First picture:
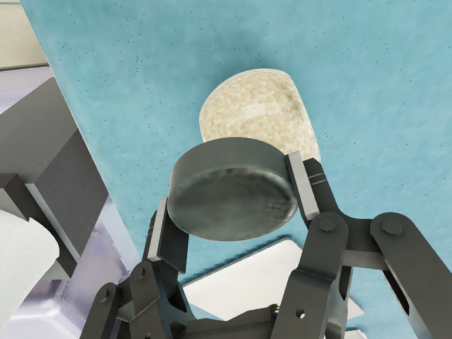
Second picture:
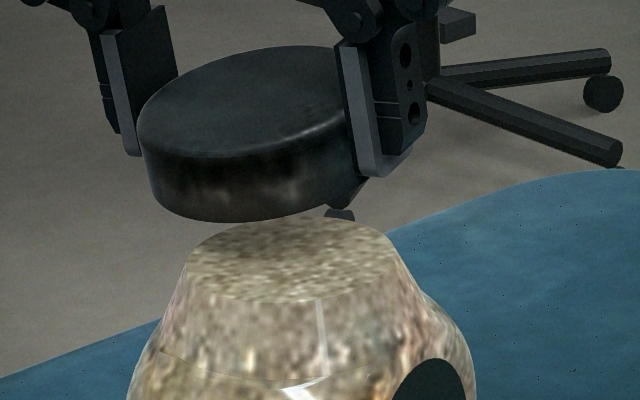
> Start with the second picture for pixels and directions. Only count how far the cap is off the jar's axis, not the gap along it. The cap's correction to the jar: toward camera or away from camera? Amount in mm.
Toward camera, 28 mm.

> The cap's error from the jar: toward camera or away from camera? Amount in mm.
Away from camera, 28 mm.

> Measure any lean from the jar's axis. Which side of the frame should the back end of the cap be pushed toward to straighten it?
Right

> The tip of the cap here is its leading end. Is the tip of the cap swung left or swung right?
It's swung right.

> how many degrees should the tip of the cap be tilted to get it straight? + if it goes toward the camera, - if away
+6°

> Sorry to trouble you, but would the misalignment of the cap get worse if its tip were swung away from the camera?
Yes

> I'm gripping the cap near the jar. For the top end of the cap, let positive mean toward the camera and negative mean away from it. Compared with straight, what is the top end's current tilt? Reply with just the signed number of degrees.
6

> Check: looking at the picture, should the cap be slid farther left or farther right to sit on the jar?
Farther right

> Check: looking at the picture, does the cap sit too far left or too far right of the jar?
Too far left

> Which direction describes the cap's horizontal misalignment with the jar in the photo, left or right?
Left
